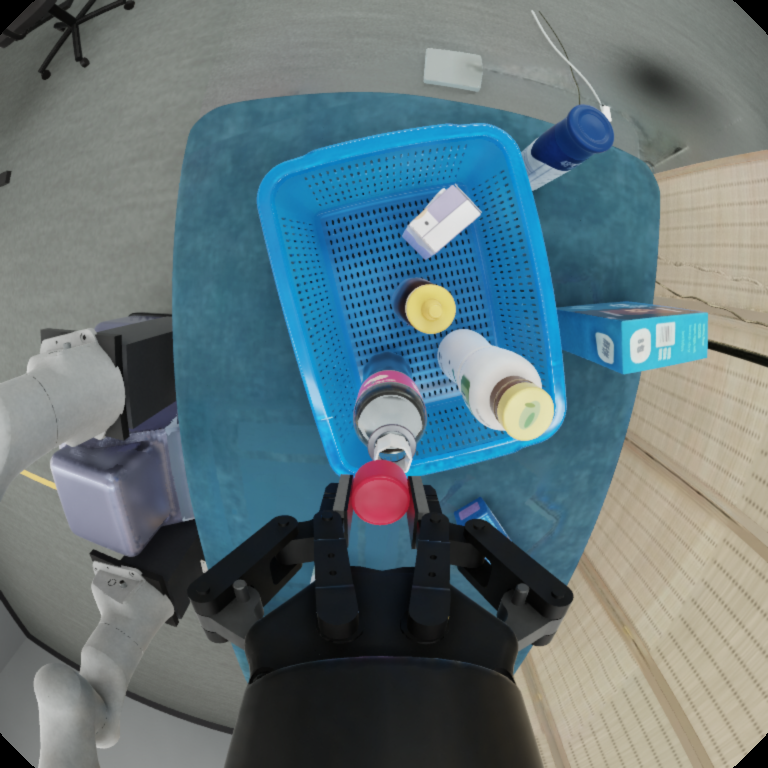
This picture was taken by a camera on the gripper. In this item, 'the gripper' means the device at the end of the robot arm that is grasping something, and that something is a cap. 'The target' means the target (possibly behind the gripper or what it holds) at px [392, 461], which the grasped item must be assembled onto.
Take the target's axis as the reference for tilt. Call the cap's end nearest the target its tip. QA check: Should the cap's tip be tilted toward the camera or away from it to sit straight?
The tip should be tilted 4° toward the camera.
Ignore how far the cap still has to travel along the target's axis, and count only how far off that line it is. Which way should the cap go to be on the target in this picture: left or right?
right
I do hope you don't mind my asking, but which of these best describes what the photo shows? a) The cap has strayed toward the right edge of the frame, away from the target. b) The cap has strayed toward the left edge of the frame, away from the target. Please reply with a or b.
b
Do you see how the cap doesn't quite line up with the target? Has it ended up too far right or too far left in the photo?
It's ended up too far left.
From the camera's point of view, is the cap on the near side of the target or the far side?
The near side.
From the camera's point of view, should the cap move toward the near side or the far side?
Toward the far side.
